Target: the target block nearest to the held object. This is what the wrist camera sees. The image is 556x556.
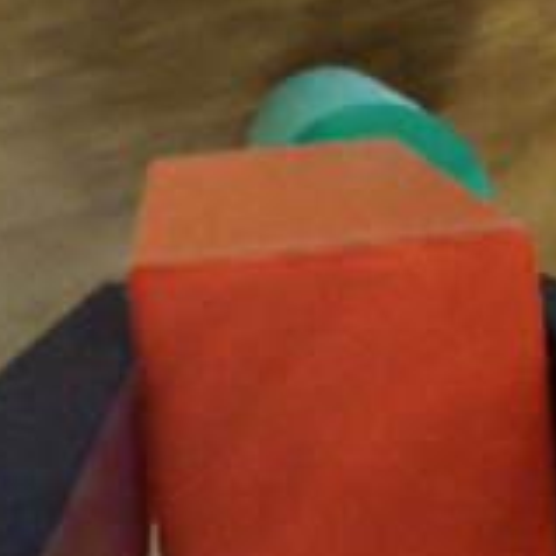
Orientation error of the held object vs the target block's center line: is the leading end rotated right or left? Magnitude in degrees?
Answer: 0°
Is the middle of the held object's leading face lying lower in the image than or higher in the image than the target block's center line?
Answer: lower
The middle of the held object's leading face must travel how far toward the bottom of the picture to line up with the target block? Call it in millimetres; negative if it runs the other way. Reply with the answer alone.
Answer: -5
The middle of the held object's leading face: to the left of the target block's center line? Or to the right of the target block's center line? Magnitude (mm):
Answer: 13 mm left
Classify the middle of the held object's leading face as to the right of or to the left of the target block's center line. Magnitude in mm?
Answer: 13 mm left
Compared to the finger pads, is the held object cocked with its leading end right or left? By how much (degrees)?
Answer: 0°
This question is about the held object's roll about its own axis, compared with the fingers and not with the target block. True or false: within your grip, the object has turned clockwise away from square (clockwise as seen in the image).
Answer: False
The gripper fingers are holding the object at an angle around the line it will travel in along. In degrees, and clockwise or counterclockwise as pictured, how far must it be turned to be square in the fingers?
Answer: 6 degrees, clockwise
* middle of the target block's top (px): [377, 212]
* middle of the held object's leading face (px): [287, 269]
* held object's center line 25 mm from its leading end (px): [306, 321]
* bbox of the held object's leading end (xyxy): [148, 129, 424, 406]
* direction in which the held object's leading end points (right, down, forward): [0.01, -0.08, 1.00]
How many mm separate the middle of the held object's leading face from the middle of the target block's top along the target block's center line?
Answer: Hard to tell from nearly end-on: about 2 to 19 mm. A side view would settle it.
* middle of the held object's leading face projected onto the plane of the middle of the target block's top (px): [278, 247]
